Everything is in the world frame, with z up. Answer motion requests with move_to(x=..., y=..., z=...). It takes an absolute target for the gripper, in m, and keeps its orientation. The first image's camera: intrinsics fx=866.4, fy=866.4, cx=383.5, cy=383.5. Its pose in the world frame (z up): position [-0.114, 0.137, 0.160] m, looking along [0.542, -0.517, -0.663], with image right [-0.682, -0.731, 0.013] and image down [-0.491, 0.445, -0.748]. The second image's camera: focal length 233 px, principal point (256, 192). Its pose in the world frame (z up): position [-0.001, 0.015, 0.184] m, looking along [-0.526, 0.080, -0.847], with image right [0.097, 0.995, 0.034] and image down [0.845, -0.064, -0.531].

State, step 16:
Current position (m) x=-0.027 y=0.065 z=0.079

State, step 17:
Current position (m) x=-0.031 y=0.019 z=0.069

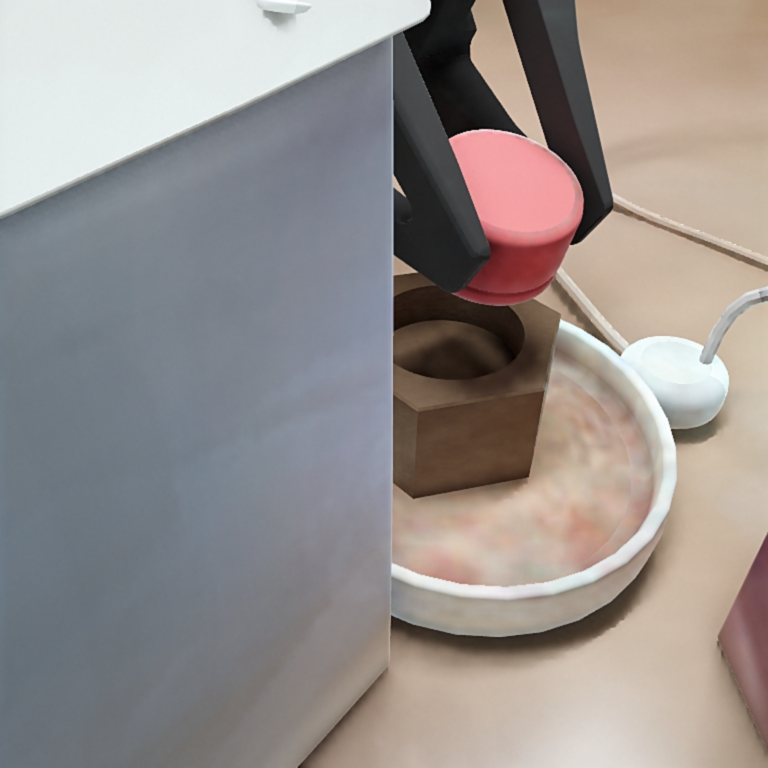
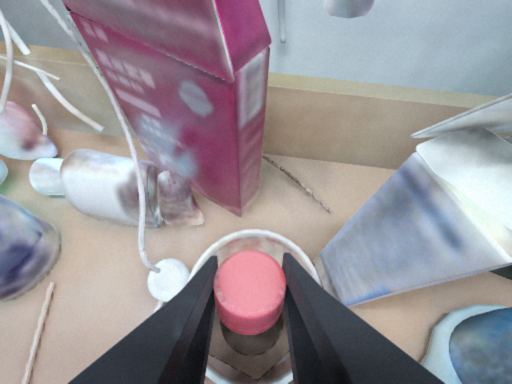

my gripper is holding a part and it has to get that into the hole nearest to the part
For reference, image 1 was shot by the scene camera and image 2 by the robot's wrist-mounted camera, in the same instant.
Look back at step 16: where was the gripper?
x=-0.027 y=0.065 z=0.079
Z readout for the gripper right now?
0.069 m
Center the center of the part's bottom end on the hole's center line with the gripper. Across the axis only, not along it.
move_to(x=-0.024, y=0.020, z=0.069)
